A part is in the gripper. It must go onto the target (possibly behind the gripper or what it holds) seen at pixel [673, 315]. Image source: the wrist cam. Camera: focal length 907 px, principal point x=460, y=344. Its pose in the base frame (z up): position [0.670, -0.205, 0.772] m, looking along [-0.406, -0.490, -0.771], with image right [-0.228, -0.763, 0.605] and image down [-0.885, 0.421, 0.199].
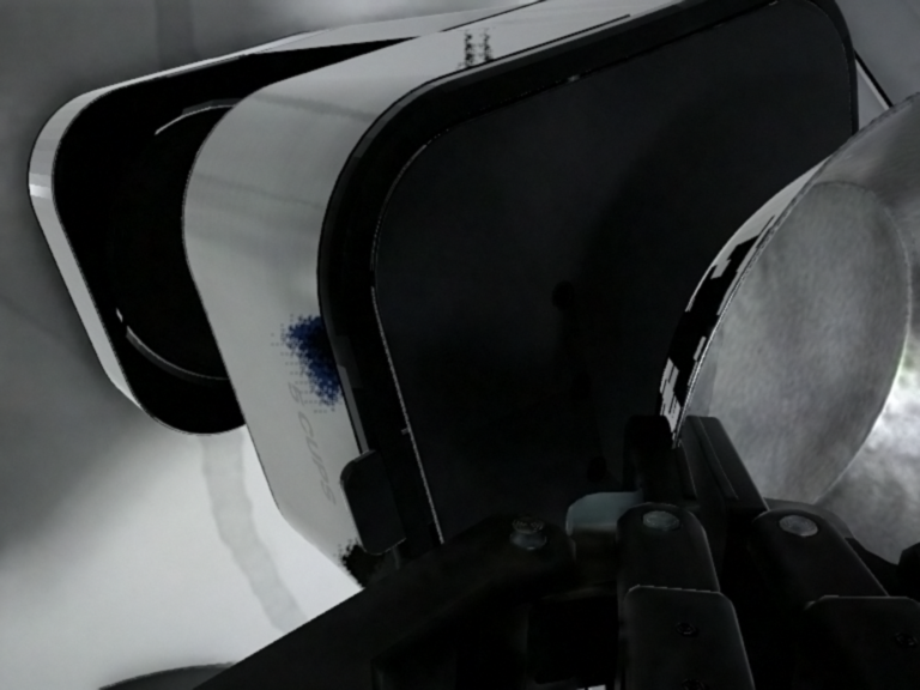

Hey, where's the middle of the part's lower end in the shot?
x=786, y=367

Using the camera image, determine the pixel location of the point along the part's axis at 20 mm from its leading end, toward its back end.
x=865, y=397

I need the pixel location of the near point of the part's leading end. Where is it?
x=665, y=340

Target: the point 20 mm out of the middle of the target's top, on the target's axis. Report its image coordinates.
x=745, y=331

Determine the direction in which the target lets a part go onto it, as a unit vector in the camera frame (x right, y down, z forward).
[-0.60, -0.20, 0.77]

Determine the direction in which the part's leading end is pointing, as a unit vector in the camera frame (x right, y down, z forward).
[-0.57, -0.30, 0.76]

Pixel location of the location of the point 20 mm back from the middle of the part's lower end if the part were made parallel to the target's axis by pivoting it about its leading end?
x=869, y=387

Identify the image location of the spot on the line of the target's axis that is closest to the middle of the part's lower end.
x=748, y=332

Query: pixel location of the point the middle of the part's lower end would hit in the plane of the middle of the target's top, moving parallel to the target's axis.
x=712, y=348

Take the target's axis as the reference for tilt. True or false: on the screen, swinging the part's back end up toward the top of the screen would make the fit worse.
False

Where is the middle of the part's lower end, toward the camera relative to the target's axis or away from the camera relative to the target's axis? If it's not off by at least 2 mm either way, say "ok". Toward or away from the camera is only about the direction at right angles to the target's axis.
away

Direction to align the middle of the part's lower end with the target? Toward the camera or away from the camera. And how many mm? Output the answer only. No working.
toward, 18.0 mm

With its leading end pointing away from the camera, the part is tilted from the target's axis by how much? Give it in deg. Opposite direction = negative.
0.5

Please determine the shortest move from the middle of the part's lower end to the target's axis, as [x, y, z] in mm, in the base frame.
[14.6, 12.0, 0.0]

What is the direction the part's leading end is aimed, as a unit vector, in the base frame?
[0.09, -0.07, -0.99]

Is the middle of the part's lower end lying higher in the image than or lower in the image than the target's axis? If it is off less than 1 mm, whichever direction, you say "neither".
lower

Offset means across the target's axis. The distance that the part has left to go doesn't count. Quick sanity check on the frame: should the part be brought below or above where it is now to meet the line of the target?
Above
